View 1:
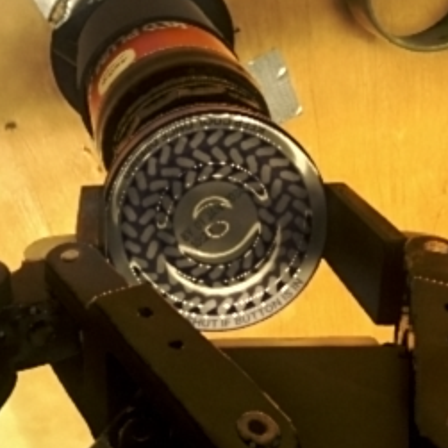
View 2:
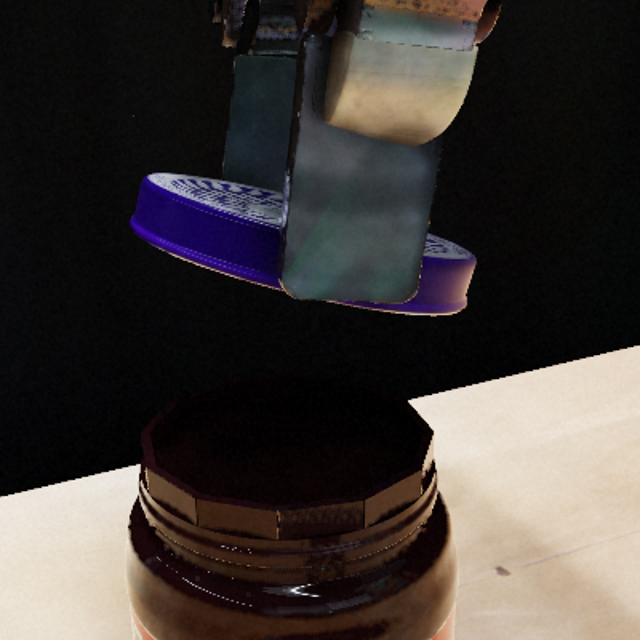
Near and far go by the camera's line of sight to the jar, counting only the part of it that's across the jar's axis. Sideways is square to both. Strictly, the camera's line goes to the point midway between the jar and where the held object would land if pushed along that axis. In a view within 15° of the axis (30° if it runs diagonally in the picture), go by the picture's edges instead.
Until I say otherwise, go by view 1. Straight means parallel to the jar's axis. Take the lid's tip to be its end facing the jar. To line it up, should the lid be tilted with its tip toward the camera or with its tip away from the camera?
Tilt it 17.3° with its tip toward the camera.

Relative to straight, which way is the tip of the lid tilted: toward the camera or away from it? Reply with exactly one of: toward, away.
away

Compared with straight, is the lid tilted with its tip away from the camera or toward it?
It's tilted with its tip away from the camera.

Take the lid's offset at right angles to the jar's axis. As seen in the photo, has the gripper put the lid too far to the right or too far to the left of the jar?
It has put it too far to the left.

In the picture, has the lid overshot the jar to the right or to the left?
It has overshot to the left.

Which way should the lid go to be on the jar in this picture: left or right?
right

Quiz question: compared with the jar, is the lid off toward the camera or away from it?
Toward it

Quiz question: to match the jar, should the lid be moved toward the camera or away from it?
Away from it

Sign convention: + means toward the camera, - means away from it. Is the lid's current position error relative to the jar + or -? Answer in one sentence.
The error is +.
